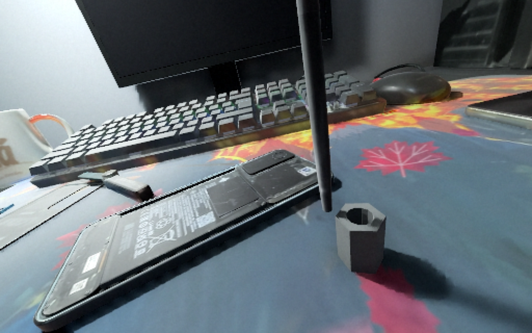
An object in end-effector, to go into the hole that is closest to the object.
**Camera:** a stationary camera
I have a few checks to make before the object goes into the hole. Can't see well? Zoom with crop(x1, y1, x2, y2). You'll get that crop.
crop(250, 110, 390, 250)
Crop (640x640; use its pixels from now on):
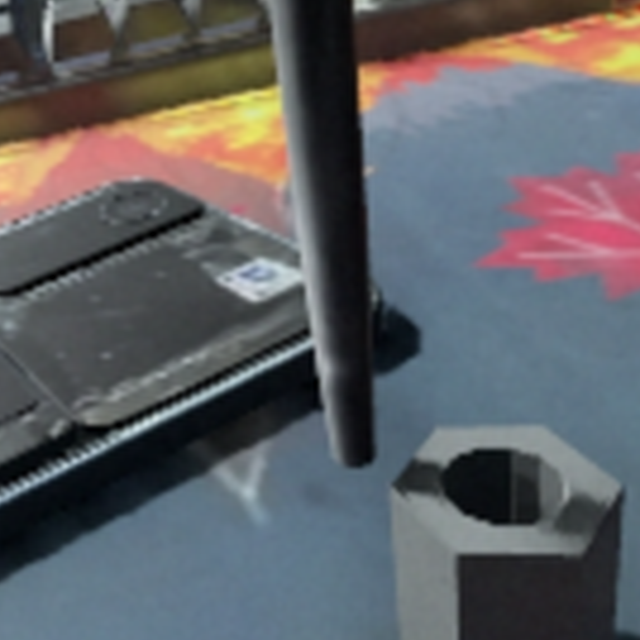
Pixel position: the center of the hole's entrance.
(502, 485)
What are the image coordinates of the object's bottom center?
(354, 454)
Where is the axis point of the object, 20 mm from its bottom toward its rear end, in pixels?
(334, 249)
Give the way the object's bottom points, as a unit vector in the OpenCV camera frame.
[0.21, 0.87, 0.44]
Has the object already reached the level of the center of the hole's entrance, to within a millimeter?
yes
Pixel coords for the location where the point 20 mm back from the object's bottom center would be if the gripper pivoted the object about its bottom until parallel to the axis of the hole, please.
(335, 248)
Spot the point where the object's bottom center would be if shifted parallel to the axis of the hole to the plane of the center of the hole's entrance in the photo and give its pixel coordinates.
(354, 459)
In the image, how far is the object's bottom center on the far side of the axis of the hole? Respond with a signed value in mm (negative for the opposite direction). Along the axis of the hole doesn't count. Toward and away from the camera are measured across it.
3
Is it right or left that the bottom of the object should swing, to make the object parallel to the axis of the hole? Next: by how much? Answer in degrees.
0.0 degrees
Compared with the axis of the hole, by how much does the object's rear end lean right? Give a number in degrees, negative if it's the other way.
0.0
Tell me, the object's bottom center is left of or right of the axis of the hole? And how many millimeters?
11 mm left
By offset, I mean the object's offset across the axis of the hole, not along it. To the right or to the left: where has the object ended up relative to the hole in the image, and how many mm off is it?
To the left, 11 mm
